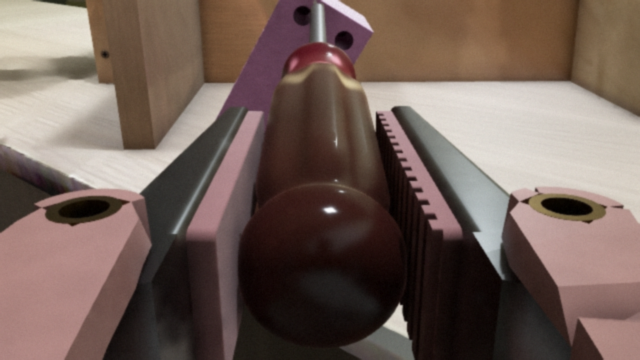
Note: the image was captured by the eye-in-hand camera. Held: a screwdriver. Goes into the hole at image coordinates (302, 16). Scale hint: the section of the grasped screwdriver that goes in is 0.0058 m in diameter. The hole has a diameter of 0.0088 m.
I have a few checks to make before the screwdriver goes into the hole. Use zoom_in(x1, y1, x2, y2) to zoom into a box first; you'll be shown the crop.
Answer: zoom_in(260, 0, 360, 100)
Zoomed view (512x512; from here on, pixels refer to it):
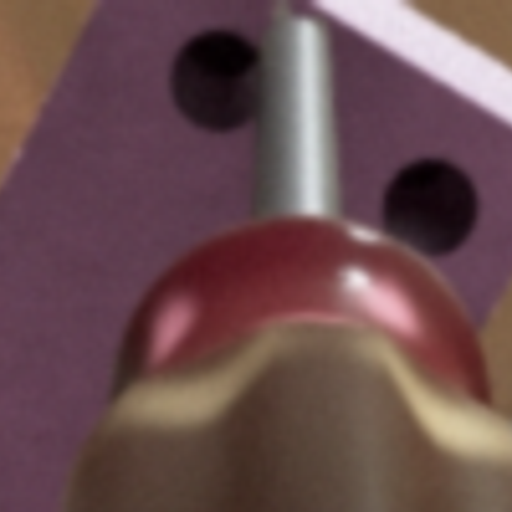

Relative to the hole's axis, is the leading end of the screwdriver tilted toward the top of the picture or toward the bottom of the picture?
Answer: Up

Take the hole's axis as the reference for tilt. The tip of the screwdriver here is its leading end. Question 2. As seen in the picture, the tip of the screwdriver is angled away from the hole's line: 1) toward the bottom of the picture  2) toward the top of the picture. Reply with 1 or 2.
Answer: 2

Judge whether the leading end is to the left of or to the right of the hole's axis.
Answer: Right

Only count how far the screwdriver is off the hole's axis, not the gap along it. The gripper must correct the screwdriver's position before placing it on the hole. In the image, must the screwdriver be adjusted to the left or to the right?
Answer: To the left

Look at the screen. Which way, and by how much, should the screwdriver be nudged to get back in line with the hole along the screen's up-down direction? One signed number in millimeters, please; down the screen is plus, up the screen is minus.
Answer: +6.0 mm

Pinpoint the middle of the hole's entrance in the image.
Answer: (218, 82)

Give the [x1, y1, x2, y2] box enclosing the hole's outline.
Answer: [170, 31, 267, 131]

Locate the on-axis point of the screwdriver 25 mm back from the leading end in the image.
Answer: (294, 93)

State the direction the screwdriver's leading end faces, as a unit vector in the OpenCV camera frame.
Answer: [-0.01, -0.47, 0.88]

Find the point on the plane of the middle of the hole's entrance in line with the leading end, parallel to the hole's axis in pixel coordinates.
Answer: (292, 12)

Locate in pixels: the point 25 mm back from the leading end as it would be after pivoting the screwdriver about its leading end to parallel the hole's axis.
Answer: (295, 70)
